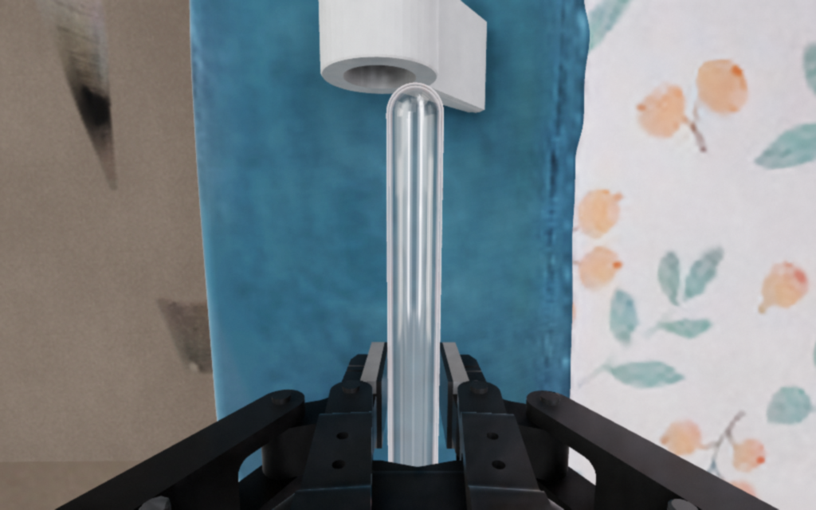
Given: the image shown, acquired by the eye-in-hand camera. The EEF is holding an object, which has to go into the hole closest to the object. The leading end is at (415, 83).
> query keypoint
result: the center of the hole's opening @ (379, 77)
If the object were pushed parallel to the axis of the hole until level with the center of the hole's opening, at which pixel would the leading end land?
(415, 79)

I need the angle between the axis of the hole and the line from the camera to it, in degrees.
73°

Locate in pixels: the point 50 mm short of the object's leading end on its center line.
(414, 231)

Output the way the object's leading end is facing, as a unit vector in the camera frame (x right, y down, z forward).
[0.00, -0.99, -0.16]

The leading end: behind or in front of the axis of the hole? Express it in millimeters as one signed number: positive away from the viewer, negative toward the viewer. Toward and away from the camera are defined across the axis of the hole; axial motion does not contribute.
1.1

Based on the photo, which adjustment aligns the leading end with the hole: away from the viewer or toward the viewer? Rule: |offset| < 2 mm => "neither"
neither

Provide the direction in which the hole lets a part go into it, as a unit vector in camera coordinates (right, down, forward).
[0.00, -0.99, -0.13]

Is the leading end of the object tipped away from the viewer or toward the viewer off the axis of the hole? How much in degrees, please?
toward, 2°

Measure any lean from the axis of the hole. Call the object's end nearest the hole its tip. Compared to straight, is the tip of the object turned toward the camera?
Yes

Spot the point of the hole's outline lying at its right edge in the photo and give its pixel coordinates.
(416, 78)
